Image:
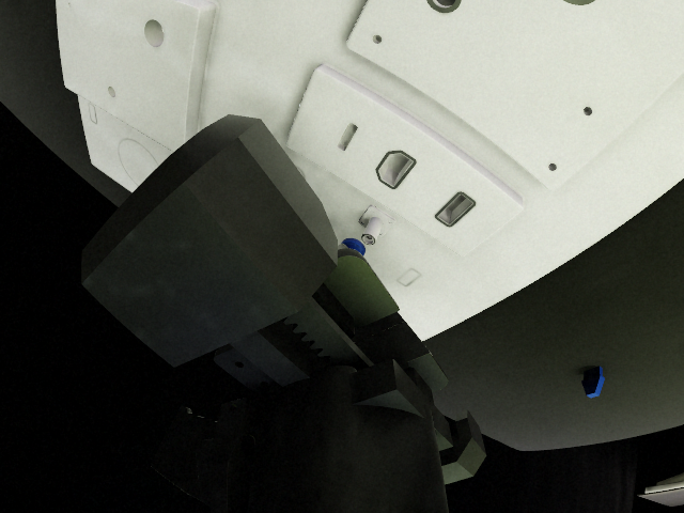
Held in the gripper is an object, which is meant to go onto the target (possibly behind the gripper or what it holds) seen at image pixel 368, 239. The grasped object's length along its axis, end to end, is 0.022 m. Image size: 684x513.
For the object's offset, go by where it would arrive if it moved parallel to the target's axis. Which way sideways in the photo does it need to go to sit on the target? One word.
right
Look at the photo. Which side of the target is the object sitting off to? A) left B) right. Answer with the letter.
A
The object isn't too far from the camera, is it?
Yes, it is.
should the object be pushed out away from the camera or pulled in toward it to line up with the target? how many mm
pulled in toward the camera, 4.4 mm
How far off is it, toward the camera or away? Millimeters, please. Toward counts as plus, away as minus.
-4.4 mm
